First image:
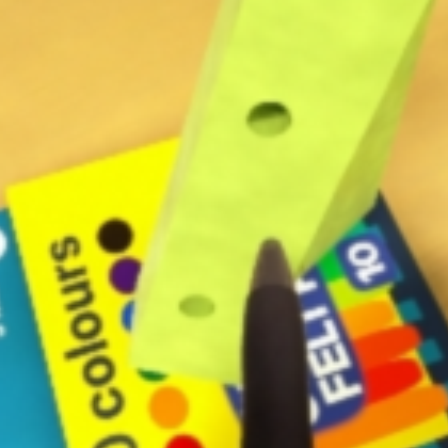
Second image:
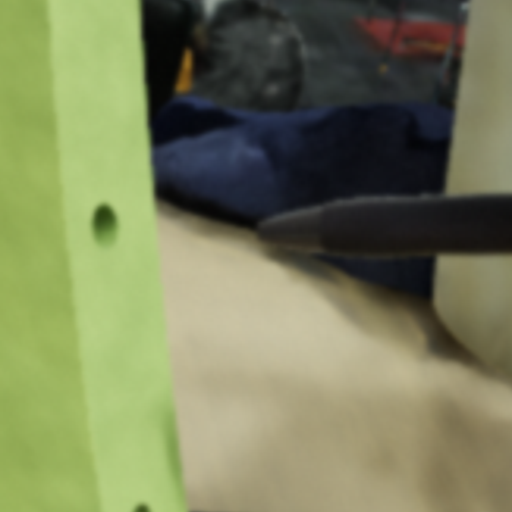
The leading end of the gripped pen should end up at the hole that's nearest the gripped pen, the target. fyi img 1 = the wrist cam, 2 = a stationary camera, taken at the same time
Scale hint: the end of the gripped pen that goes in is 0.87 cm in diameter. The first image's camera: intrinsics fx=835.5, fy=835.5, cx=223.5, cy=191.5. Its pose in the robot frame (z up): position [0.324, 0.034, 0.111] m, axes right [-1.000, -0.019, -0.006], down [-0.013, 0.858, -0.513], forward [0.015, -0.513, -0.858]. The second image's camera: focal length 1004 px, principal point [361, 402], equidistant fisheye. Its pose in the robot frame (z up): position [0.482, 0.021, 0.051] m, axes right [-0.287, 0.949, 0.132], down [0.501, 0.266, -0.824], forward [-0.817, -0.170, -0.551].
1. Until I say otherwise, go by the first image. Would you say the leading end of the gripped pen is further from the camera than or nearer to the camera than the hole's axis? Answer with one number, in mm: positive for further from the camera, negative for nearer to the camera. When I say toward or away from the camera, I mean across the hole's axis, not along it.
2.9
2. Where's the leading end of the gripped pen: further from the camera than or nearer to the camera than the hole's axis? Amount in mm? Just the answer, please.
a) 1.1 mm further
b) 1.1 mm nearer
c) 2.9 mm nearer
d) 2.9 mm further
d
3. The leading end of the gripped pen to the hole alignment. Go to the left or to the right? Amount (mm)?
0.3 mm right
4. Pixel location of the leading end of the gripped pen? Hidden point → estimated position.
[271, 244]
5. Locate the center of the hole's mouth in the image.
[269, 119]
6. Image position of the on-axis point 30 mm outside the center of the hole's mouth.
[272, 217]
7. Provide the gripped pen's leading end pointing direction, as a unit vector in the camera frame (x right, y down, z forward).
[0.02, -0.68, 0.74]
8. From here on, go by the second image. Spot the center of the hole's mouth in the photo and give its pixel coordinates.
[105, 227]
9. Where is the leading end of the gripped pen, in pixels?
[259, 232]
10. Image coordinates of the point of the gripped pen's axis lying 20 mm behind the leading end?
[359, 228]
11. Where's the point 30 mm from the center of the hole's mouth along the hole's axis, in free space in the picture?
[237, 218]
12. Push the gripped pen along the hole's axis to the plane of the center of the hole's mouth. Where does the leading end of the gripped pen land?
[108, 240]
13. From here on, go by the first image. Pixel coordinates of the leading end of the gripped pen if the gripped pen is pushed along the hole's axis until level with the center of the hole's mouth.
[267, 130]
